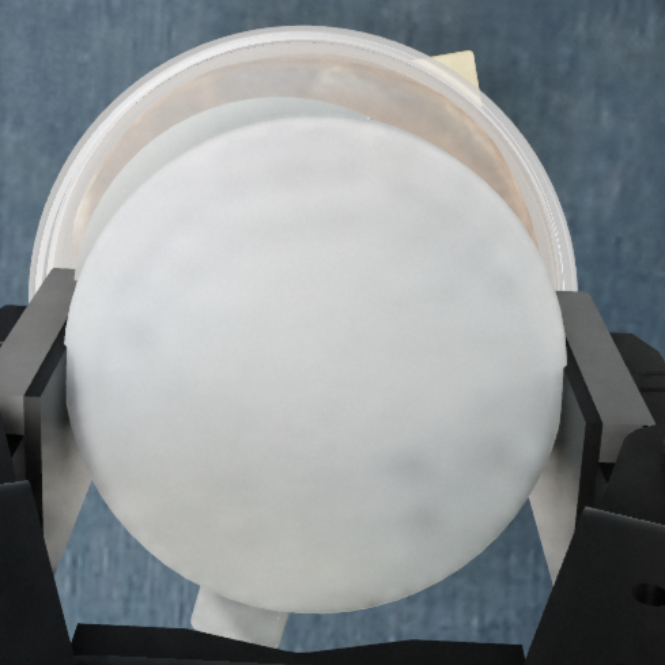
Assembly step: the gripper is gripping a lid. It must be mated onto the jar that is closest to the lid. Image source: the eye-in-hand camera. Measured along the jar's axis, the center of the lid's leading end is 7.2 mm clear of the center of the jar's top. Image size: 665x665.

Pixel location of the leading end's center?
(315, 348)
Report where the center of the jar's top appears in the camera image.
(279, 304)
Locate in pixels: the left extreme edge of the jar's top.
(70, 304)
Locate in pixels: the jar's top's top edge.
(279, 94)
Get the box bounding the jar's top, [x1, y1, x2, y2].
[71, 95, 488, 511]
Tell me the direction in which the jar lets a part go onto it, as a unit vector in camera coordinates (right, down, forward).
[0.01, -0.02, 1.00]
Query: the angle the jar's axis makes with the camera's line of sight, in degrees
8
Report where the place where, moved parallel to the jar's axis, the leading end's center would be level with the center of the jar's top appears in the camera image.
(315, 337)
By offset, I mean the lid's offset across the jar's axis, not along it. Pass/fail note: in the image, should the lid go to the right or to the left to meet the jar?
To the left
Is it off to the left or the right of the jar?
right
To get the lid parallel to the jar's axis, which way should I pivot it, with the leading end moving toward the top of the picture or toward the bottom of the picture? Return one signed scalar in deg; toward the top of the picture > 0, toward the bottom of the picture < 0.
-3
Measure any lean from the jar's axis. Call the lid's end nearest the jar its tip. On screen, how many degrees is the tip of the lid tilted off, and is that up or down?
3°, up
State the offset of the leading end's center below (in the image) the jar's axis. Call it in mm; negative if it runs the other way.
+3.8
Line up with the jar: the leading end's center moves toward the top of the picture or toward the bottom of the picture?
Up
